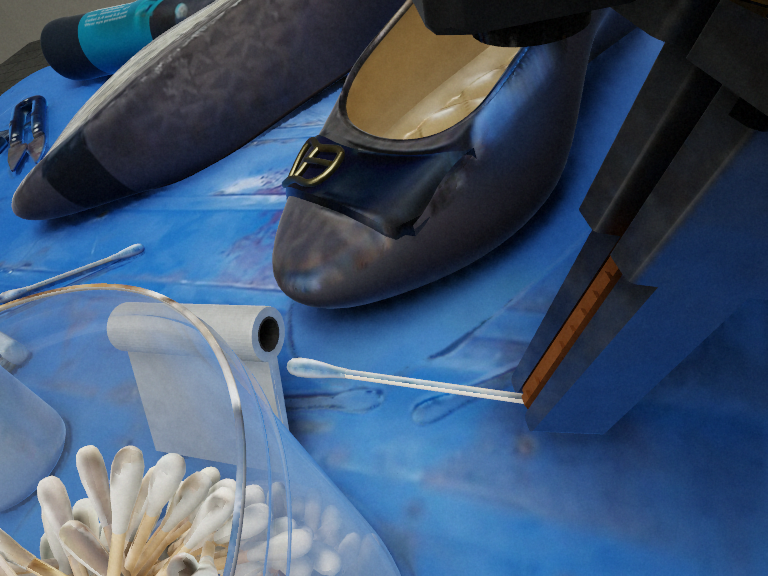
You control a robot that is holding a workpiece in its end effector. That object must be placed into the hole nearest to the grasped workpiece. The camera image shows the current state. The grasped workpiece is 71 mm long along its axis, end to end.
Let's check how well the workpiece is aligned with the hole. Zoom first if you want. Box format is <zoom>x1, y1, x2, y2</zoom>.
<zoom>220, 240, 440, 460</zoom>
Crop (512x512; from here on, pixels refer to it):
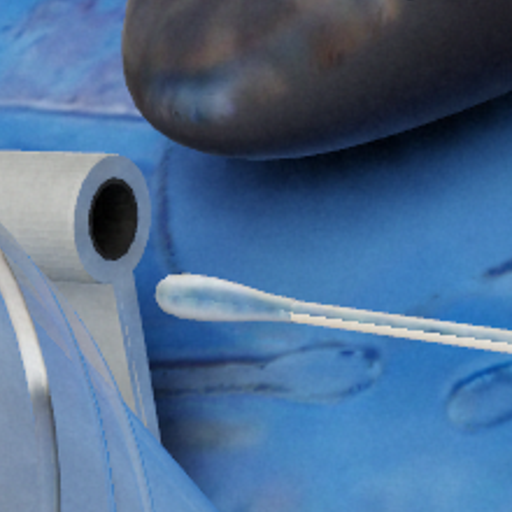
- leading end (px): (158, 292)
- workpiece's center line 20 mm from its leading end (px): (341, 317)
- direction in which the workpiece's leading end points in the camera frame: [-0.95, -0.08, 0.30]
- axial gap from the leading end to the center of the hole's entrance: 0.26 cm
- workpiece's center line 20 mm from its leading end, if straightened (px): (333, 306)
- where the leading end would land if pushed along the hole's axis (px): (137, 290)
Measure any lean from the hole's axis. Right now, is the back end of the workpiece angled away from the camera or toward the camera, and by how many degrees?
Away from the camera, 7 degrees
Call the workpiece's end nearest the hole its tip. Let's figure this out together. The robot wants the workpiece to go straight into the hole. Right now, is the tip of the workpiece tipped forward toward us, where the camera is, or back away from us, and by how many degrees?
Forward toward us, 7 degrees.
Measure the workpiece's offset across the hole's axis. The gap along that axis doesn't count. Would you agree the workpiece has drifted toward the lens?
No
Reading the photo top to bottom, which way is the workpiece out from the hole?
Toward the bottom
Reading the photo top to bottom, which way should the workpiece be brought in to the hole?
Toward the top
